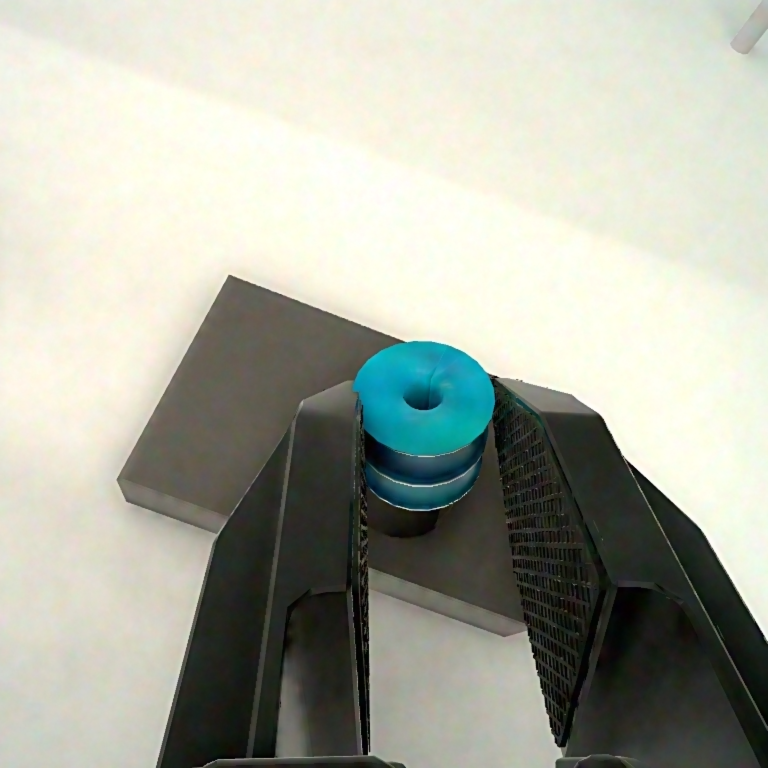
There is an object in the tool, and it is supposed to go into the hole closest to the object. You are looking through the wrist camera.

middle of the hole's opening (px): (400, 479)
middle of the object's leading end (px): (418, 454)
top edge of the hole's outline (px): (399, 425)
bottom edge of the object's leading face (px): (421, 511)
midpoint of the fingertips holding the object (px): (417, 390)
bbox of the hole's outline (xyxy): [342, 425, 456, 538]
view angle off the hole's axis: 24°
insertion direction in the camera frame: [-0.22, 0.45, 0.86]
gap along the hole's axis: 12.8 mm
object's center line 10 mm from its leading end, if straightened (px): (436, 430)

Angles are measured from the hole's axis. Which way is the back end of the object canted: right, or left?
It's canted left.

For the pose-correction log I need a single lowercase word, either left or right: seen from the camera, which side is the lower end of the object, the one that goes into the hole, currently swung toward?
right

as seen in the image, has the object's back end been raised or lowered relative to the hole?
it's been raised.
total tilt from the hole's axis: 17°
